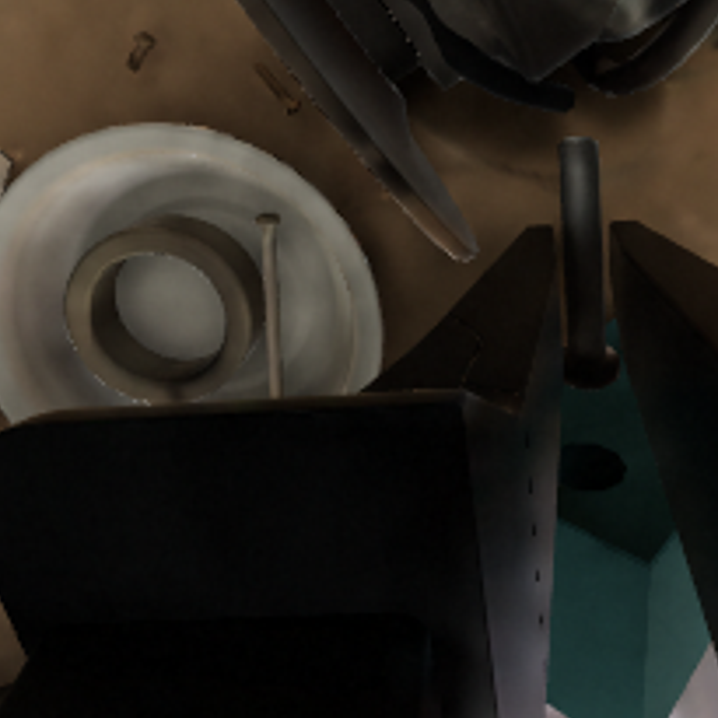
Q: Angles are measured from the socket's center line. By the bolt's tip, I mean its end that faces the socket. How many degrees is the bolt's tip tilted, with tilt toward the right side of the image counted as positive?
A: 4°
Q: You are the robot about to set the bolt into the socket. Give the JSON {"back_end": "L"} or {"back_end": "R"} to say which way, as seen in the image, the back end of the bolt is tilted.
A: {"back_end": "L"}
